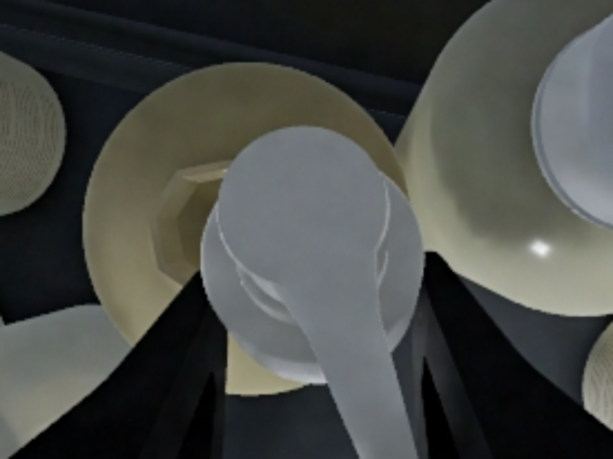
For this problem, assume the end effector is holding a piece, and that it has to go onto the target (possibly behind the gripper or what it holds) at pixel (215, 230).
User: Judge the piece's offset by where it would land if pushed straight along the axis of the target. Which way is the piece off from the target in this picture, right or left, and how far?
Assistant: Right, 18 mm
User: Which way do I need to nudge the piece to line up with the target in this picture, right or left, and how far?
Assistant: Left, 18 mm
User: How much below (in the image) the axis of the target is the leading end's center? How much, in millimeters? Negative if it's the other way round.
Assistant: 8
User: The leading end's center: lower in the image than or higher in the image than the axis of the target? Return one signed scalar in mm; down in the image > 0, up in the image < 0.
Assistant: 8
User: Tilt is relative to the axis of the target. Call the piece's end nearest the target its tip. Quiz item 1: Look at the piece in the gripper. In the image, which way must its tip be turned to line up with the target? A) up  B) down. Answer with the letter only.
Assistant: A
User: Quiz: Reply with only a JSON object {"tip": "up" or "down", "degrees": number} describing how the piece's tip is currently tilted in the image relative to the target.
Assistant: {"tip": "down", "degrees": 17}
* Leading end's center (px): (318, 286)
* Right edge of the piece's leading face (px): (416, 286)
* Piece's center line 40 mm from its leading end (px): (301, 202)
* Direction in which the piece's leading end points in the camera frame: [0.01, 0.44, 0.90]
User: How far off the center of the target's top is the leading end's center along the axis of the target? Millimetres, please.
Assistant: Unclear when looking along the axis: probably 11 to 25 mm. A side view would settle it.
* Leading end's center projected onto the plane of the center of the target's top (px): (322, 280)
